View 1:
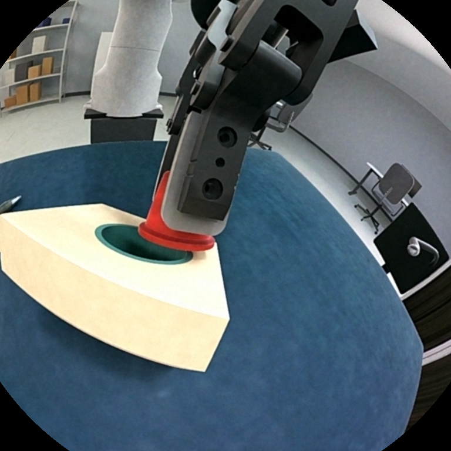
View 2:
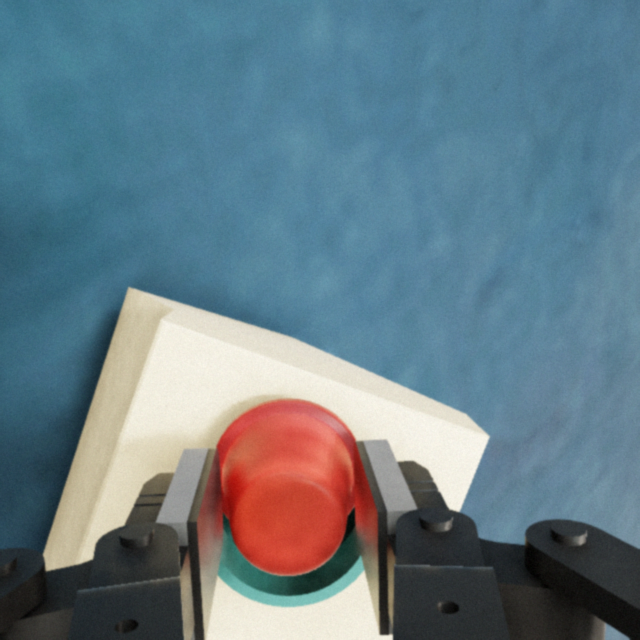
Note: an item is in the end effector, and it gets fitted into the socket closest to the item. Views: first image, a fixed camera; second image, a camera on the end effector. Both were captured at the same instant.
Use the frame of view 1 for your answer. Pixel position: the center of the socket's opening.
[144, 240]
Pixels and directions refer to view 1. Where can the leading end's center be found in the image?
[176, 236]
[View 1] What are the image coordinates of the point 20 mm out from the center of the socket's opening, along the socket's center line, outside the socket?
[157, 194]
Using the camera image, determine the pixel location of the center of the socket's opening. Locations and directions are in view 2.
[290, 518]
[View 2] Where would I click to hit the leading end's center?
[287, 470]
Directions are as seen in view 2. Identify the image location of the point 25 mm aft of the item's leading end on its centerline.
[288, 522]
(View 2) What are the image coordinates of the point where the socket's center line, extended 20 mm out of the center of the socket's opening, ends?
[291, 555]
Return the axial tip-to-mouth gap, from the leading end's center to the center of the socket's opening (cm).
0.47 cm
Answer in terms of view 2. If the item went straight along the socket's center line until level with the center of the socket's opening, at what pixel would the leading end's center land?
[287, 463]
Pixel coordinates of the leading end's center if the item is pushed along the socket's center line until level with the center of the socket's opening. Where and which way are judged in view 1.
[173, 246]
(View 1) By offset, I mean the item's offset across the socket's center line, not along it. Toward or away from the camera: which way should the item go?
Toward the camera
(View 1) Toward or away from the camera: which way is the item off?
Away from the camera
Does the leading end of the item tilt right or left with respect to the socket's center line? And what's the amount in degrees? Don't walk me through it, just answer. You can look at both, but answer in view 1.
right, 5°
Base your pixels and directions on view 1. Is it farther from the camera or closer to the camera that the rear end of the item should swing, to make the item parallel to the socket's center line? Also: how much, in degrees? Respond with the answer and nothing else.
farther, 1°
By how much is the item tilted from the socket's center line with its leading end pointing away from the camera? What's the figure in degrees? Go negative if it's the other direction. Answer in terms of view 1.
+1
